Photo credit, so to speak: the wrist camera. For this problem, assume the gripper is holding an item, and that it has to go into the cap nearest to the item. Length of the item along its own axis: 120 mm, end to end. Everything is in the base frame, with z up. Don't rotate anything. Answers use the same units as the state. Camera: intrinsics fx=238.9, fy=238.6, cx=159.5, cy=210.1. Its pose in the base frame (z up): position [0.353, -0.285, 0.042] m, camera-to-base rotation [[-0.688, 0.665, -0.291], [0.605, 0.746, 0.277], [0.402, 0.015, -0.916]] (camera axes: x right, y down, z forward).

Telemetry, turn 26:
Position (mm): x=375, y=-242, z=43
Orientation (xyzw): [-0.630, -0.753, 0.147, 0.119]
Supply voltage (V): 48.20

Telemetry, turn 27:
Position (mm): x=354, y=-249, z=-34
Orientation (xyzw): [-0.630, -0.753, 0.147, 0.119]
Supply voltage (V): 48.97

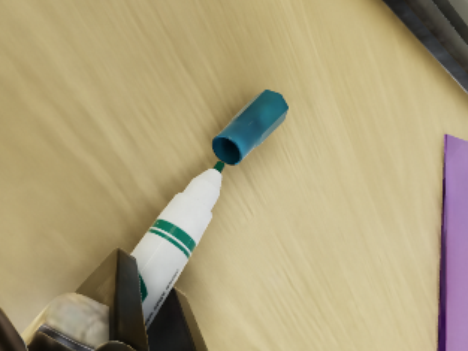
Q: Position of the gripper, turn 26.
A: x=375, y=-242, z=43

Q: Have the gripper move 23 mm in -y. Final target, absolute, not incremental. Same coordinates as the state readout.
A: x=354, y=-272, z=-34
